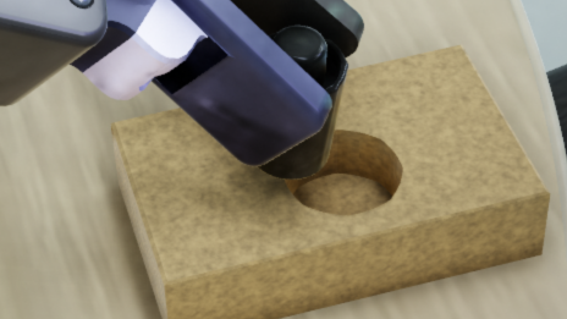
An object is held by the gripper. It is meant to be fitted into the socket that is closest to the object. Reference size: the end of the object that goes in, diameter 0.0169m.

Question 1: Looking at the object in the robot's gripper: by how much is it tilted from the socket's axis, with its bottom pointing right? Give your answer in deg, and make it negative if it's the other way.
-5
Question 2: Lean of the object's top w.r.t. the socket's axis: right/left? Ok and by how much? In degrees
Right, 5°
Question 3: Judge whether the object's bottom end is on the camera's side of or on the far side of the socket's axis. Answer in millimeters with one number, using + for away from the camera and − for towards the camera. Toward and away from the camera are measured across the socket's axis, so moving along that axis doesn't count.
0.9
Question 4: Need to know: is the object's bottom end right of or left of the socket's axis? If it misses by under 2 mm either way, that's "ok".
Left
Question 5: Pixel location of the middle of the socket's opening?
(342, 171)
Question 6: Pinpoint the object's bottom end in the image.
(288, 150)
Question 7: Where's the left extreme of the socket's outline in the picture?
(282, 171)
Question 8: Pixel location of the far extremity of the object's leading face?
(289, 120)
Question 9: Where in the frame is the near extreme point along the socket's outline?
(343, 215)
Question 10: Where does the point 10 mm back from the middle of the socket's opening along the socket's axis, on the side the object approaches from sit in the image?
(343, 134)
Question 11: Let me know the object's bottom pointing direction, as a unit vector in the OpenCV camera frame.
[-0.01, 0.68, 0.74]
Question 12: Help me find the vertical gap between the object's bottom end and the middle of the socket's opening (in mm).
5.1 mm
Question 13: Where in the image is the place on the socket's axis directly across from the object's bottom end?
(342, 152)
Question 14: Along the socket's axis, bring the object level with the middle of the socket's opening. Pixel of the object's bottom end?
(289, 168)
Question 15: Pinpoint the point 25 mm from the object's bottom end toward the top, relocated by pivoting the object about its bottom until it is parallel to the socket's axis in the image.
(286, 52)
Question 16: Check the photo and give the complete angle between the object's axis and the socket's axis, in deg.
5°
